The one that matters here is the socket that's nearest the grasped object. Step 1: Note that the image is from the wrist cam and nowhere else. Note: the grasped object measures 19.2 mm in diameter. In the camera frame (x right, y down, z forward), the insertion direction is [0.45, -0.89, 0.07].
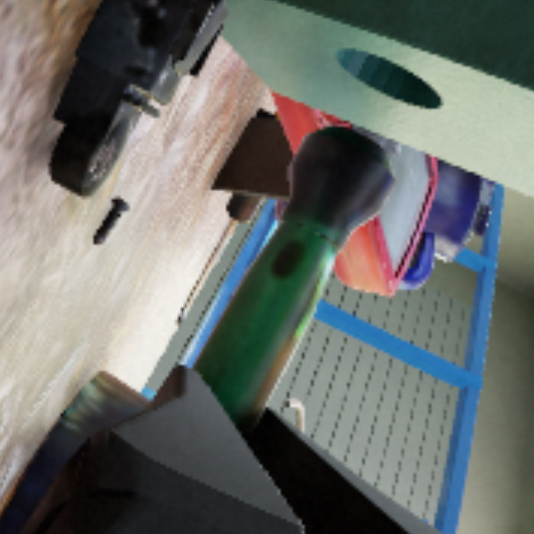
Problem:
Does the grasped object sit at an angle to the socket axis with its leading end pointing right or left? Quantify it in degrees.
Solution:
Right, 1°

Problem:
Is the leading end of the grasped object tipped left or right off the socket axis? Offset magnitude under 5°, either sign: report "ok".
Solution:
ok

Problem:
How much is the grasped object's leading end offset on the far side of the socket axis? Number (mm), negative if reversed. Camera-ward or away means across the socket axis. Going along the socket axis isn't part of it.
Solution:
13.3

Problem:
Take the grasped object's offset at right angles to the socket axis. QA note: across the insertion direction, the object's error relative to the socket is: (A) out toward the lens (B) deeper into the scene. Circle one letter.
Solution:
B

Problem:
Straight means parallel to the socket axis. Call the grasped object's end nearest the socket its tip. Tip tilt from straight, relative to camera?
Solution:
6° away from the camera.

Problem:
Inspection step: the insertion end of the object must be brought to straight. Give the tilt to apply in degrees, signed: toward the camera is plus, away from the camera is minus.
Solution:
6°
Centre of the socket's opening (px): (388, 79)
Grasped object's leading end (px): (358, 143)
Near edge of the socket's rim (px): (396, 63)
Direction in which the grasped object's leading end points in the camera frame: [0.47, -0.87, 0.17]
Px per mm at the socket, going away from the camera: 1.6
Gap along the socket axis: 10.1 mm
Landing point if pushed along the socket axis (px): (381, 97)
